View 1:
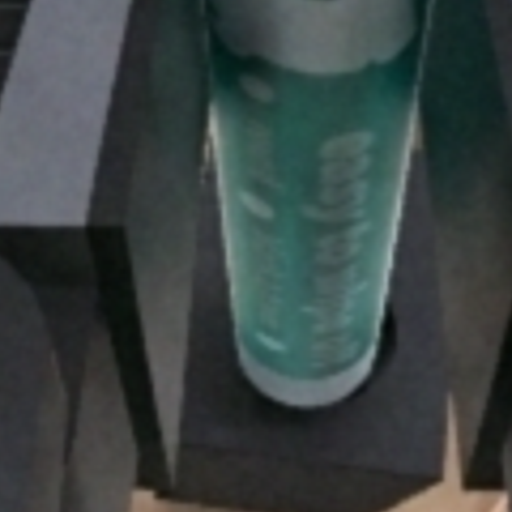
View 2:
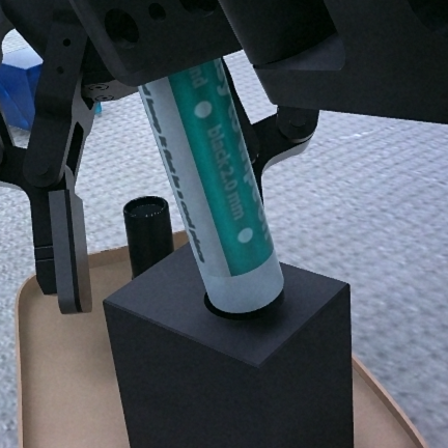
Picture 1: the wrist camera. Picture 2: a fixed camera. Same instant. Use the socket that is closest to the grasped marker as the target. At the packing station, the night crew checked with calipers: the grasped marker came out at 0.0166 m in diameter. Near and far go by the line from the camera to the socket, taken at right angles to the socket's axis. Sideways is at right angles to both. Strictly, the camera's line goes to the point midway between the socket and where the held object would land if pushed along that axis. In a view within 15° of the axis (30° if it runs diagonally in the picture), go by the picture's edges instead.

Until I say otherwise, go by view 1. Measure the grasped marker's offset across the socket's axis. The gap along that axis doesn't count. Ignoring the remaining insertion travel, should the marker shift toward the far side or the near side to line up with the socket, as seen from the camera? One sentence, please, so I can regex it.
It should shift toward the far side.

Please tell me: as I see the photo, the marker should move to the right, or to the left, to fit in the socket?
To the right

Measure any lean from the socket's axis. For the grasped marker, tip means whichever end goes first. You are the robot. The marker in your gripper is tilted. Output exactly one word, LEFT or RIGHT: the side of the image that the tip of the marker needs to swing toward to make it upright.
LEFT
